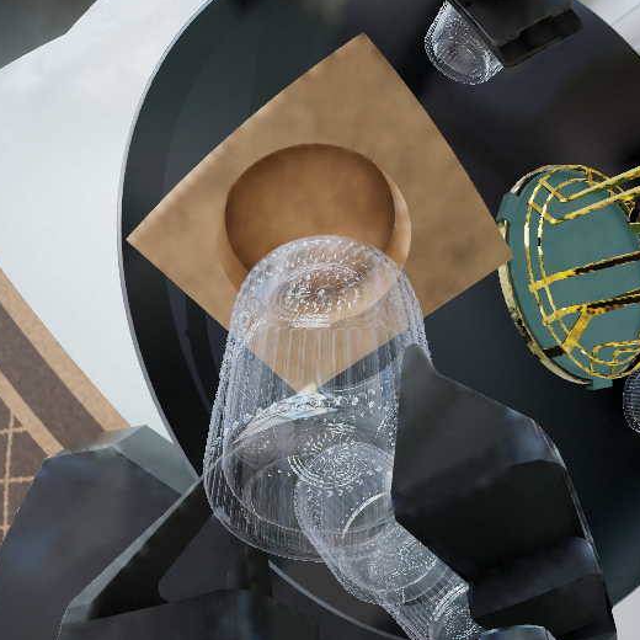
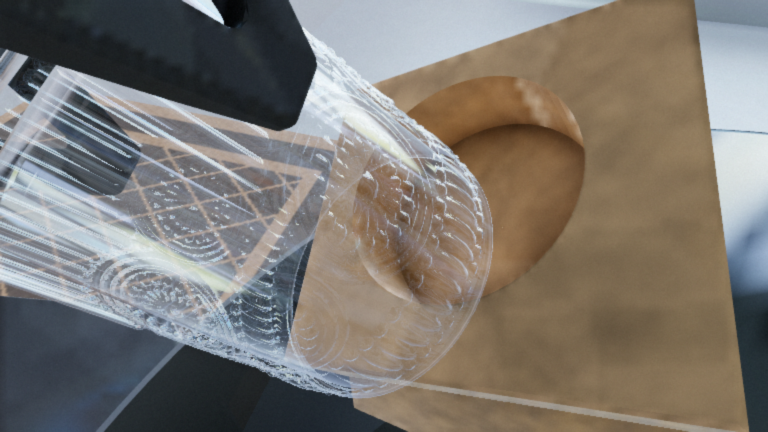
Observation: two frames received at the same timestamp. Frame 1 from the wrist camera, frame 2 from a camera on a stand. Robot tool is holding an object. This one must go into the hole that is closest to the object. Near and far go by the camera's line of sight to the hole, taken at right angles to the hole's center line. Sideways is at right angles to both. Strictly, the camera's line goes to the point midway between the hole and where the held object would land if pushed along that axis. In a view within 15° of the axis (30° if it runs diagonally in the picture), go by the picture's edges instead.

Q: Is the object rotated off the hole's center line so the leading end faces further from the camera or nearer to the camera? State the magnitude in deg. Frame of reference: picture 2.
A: nearer, 5°

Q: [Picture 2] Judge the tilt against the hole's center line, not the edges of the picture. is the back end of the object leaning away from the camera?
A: yes
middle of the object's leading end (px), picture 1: [326, 320]
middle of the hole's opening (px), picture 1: [314, 240]
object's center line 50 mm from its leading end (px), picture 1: [326, 395]
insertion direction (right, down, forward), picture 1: [-0.03, -0.64, 0.76]
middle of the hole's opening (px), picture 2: [450, 181]
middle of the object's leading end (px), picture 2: [376, 262]
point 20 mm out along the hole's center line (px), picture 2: [418, 149]
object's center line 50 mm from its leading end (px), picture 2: [241, 184]
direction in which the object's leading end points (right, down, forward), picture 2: [0.62, 0.43, 0.65]
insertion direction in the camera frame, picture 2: [0.57, 0.40, 0.72]
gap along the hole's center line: 7.5 mm
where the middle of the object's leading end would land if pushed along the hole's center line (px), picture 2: [390, 270]
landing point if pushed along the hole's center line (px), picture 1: [325, 312]
